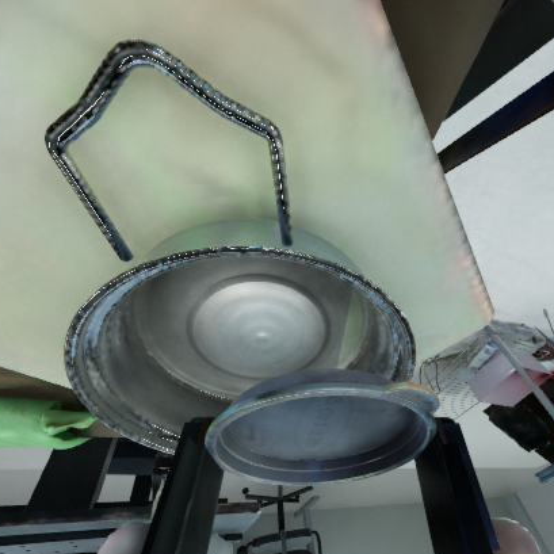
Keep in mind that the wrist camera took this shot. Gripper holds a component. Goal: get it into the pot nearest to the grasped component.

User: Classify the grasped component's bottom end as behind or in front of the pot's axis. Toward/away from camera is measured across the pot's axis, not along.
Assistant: Behind
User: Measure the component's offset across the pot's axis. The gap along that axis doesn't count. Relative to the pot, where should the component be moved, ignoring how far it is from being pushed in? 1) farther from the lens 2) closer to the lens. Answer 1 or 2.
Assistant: 2
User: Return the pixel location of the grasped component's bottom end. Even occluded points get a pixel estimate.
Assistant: (321, 425)
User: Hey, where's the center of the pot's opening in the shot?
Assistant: (264, 398)
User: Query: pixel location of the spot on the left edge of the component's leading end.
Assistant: (227, 430)
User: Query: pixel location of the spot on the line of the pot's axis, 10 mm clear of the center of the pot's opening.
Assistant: (265, 425)
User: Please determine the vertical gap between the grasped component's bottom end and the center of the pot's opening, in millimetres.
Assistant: 10.5 mm
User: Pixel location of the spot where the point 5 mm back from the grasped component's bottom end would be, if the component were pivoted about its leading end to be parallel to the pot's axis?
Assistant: (323, 439)
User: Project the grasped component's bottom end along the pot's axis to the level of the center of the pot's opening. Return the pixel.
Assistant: (316, 398)
